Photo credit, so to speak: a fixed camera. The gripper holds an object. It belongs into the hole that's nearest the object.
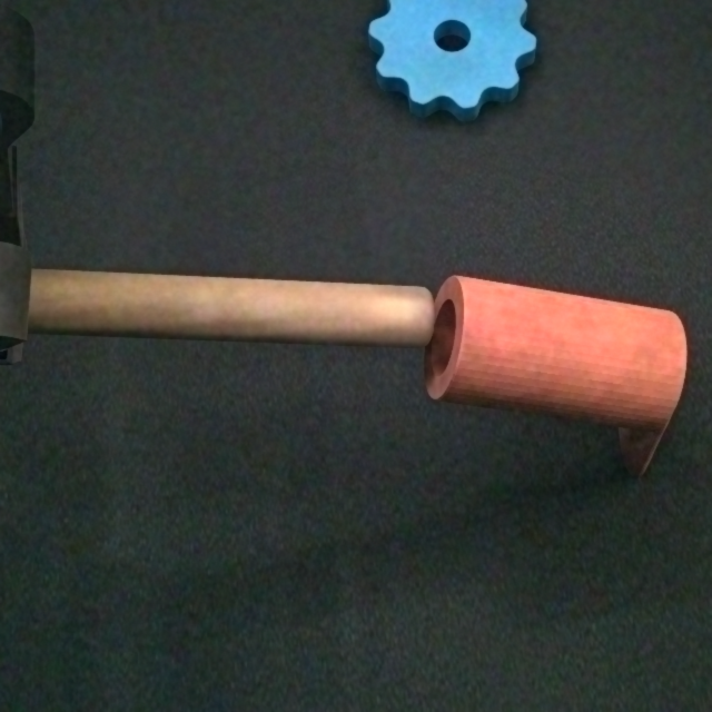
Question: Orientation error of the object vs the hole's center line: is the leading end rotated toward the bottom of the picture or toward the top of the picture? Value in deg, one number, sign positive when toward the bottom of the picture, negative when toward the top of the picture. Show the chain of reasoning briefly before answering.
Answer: Leading end at (429, 317)
50 mm back along its center line: (234, 312)
If it were straight, that would be at (236, 287)
The difference has a component of 24.9 px toward the bottom of the picture
At about 4.05 px/mm, that's 24.9 / 4.05 = 6.1 mm
Its back end leans asin(6.1 / 50) = 7° that way, so its leading end points toward the top of the picture
So: -7
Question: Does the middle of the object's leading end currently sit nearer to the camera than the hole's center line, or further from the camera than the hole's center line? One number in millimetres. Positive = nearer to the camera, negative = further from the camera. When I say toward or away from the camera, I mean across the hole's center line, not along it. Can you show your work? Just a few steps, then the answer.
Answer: Leading end at (429, 317), hole at (443, 337)
Gap along the axis ≈ 3.6 mm
Pushed straight in, it lands at (442, 319)
Its miss has a component of 3.2 px further from the camera
Scale that way ≈ 1.12 px/mm
Offset = 3.2 / 1.12 = 2.9 mm
So: -2.9
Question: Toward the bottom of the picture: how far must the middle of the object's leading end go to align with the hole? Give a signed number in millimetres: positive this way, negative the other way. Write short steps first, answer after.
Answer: Leading end at (429, 317), hole at (443, 337)
Gap along the axis ≈ 3.6 mm
Pushed straight in, it lands at (442, 319)
Its miss has a component of 17.5 px toward the top of the picture
Scale that way ≈ 3.94 px/mm
Offset = 17.5 / 3.94 = 4.4 mm
So: 4.4
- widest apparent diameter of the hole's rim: 78 px
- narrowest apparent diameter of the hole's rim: 22 px
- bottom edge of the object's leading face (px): (428, 347)
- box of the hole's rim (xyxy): [431, 299, 455, 376]
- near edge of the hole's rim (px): (454, 339)
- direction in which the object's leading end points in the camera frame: [0.98, 0.02, 0.22]
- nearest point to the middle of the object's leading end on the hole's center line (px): (429, 335)
